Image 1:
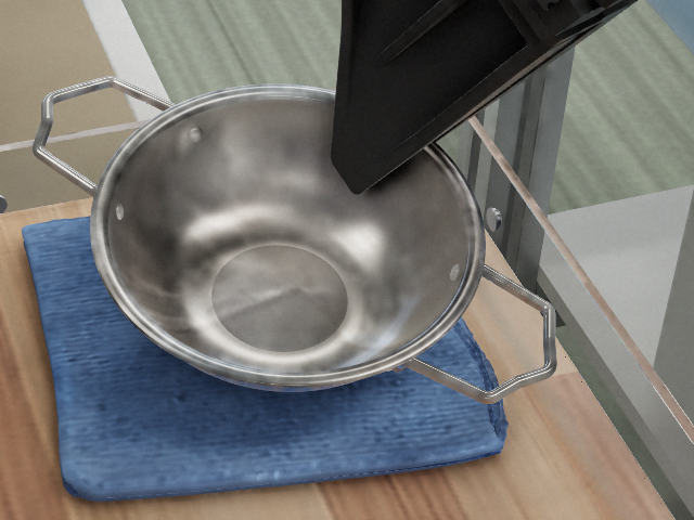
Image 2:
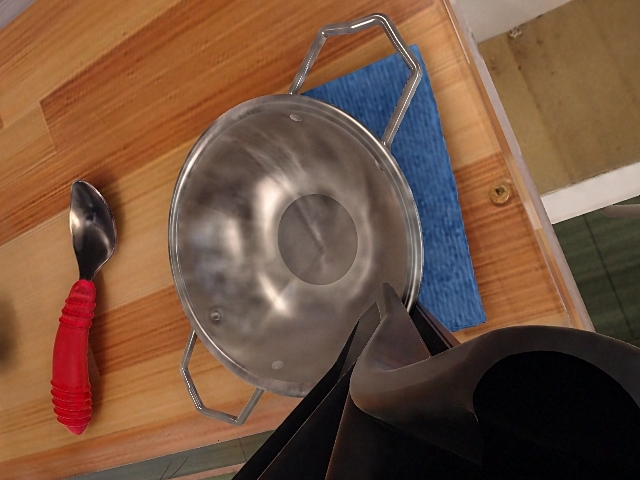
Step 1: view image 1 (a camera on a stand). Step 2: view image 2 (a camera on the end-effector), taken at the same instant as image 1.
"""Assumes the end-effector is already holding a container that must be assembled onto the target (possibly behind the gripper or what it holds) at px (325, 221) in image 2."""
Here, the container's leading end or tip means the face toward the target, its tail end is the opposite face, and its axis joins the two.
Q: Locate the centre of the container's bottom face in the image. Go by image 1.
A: [279, 298]
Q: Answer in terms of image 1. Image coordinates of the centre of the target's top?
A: [252, 326]
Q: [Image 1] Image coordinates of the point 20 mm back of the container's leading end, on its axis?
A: [285, 248]
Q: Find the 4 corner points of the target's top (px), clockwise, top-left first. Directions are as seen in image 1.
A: [20, 220], [402, 180], [510, 443], [67, 504]
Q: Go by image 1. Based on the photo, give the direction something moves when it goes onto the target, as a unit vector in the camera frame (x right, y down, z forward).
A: [-0.06, 0.75, 0.66]
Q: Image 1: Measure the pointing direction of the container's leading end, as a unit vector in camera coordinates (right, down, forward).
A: [-0.10, 0.64, 0.76]
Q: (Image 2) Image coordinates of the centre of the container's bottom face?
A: [316, 239]
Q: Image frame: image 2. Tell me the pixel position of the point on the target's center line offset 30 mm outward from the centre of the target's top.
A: [296, 223]
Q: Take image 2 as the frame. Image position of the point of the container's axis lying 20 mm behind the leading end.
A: [287, 246]
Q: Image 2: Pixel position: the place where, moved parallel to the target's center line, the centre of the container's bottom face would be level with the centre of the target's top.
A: [324, 238]
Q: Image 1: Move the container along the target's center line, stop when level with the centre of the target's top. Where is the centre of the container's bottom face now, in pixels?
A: [278, 327]
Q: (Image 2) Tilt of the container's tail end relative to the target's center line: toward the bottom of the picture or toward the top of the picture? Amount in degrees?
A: 1° down
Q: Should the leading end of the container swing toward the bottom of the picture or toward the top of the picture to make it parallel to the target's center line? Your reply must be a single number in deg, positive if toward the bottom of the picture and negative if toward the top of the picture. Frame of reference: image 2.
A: 1
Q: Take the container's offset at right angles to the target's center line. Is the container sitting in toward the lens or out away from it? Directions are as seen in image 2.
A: out
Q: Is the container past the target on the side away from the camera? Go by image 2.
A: Yes
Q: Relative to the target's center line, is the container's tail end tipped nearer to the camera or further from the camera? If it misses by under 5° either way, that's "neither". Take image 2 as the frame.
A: Further
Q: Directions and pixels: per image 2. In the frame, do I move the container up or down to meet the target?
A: up
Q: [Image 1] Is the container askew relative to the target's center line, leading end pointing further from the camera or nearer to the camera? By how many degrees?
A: 9° further
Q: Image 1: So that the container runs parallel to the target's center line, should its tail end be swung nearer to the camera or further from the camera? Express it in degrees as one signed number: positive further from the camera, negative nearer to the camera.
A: 9
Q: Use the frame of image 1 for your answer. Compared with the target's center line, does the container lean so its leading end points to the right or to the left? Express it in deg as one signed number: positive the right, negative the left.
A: -2
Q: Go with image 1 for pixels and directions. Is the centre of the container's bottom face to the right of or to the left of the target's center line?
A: Right
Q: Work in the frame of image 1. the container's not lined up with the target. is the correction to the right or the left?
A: to the left
